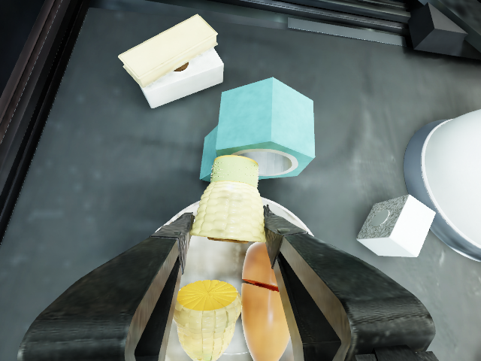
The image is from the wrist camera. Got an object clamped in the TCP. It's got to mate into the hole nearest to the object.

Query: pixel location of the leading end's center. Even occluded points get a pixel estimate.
[236, 163]
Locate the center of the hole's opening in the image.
[261, 164]
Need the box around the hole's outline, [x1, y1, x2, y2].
[231, 151, 292, 174]
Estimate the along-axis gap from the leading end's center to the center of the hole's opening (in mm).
2.0
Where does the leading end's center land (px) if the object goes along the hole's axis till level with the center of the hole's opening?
[236, 159]
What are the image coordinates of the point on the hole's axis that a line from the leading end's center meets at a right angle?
[261, 167]
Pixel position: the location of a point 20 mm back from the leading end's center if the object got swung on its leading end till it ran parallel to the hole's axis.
[233, 198]
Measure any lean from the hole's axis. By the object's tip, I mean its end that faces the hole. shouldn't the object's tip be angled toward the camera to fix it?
no
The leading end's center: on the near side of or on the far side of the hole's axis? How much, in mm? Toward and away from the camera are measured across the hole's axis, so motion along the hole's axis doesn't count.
5.0 mm to the near side
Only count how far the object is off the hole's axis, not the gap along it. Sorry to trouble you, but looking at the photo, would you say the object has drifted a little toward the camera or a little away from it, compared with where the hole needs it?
toward
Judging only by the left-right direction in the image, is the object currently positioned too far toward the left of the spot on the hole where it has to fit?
Yes
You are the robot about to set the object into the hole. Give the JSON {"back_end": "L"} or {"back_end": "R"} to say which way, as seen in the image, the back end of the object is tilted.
{"back_end": "L"}
